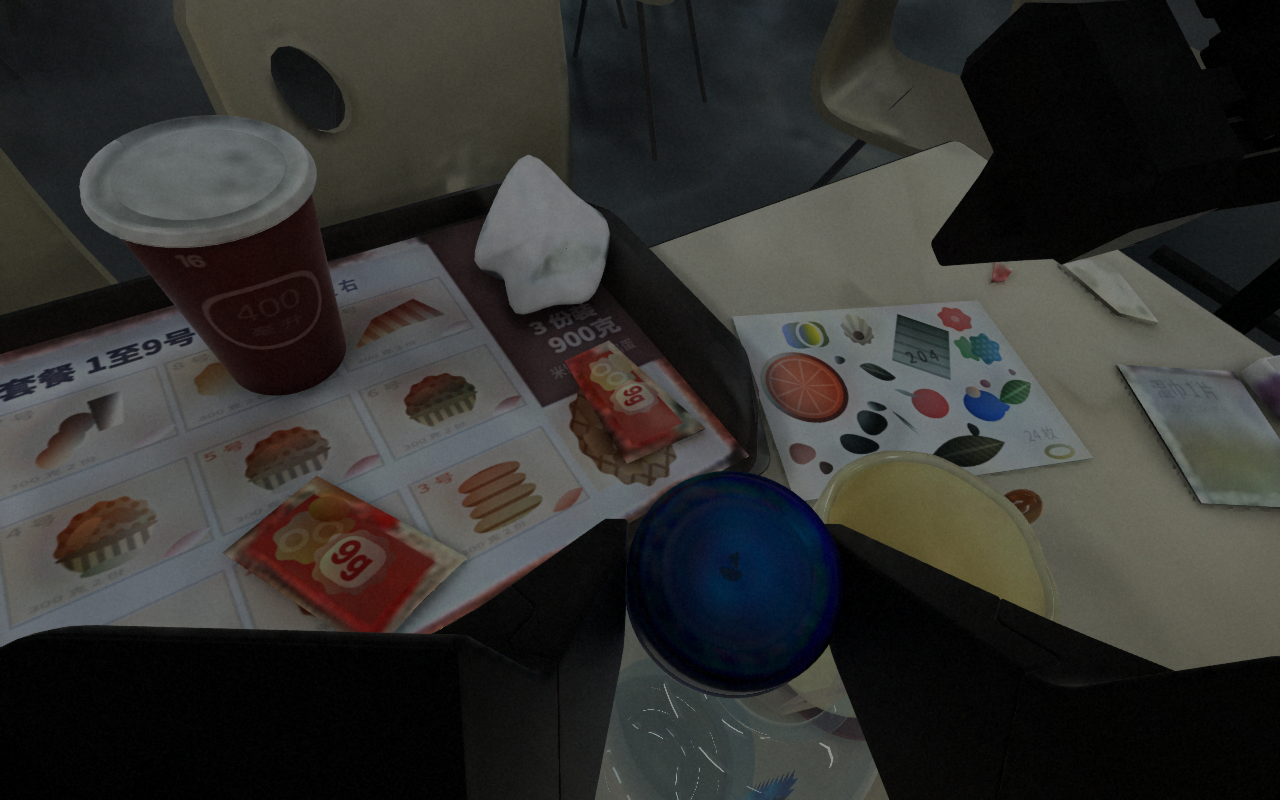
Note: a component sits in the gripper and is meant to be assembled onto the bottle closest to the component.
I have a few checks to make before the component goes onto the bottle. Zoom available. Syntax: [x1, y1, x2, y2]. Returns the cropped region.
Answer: [440, 230, 1010, 800]
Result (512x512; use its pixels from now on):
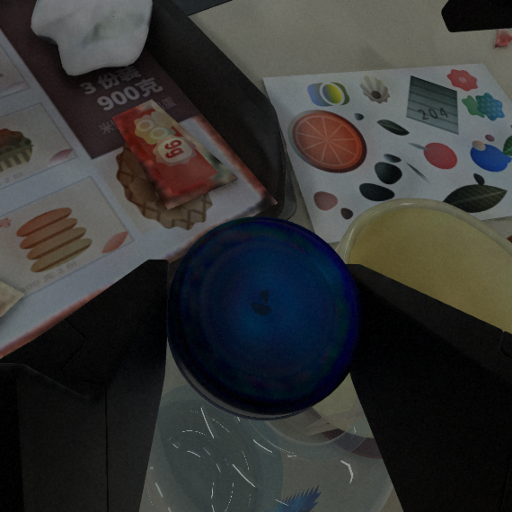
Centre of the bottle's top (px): [326, 352]
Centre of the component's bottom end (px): [254, 323]
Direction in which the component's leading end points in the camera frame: [-0.01, 0.46, 0.89]
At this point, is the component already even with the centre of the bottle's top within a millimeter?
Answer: No
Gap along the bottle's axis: 14.2 mm
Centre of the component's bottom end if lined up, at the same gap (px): [352, 329]
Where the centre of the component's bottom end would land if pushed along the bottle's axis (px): [237, 347]
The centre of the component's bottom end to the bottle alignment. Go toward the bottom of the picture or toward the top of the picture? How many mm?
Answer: 0.2 mm down
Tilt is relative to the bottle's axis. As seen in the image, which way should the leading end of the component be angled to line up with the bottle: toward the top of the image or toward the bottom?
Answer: bottom
